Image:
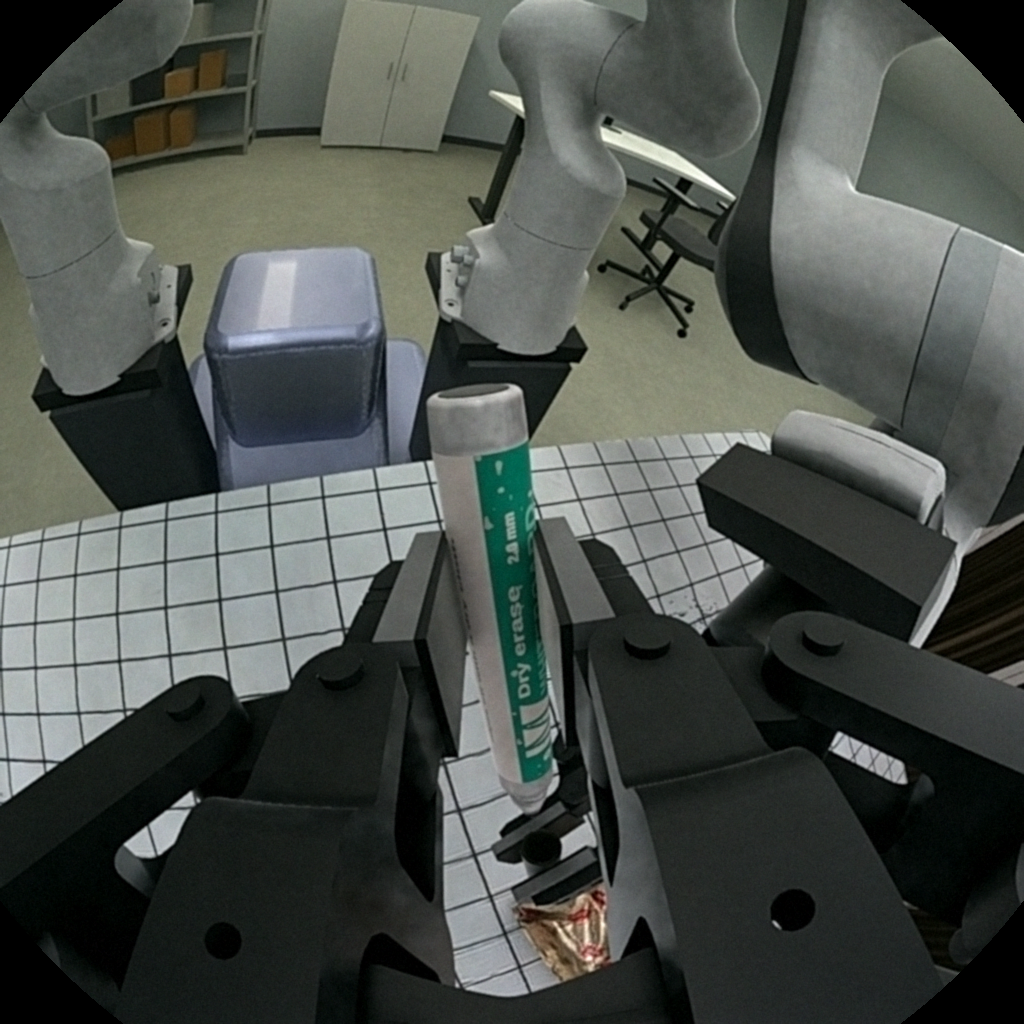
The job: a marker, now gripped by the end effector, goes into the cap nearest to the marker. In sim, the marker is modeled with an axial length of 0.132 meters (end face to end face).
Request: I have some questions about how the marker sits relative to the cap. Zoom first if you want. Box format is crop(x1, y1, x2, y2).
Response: crop(480, 770, 600, 890)
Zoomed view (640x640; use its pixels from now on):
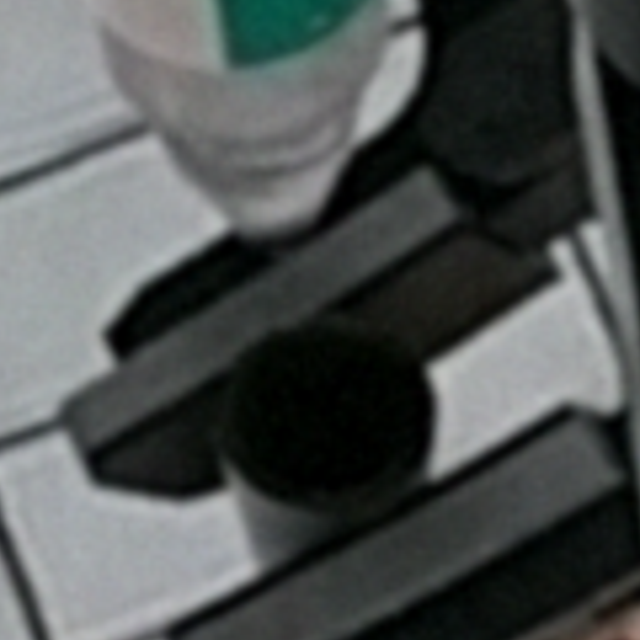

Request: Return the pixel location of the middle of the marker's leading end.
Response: (277, 245)

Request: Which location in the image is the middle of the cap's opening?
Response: (325, 410)

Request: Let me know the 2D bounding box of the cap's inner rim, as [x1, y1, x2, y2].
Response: [233, 332, 418, 490]

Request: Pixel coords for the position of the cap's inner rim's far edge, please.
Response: (317, 331)

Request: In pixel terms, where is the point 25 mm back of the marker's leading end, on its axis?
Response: (248, 56)

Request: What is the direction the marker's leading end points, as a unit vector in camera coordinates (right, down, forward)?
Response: [0.10, 0.90, 0.41]

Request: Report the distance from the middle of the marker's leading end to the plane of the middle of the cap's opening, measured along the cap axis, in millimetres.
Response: 26.7 mm

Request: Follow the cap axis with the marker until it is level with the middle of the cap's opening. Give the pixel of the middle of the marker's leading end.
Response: (293, 385)

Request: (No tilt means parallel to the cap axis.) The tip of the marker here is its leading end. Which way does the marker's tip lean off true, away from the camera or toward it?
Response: Toward

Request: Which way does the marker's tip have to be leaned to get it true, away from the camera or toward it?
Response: Away

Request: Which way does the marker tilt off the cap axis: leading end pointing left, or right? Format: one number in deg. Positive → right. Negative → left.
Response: +1

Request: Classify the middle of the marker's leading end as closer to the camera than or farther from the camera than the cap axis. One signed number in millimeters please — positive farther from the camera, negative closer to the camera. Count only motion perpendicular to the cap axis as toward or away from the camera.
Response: +2.3

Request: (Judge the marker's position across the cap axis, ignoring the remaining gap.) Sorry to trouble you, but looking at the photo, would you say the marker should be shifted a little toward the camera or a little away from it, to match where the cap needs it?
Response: toward
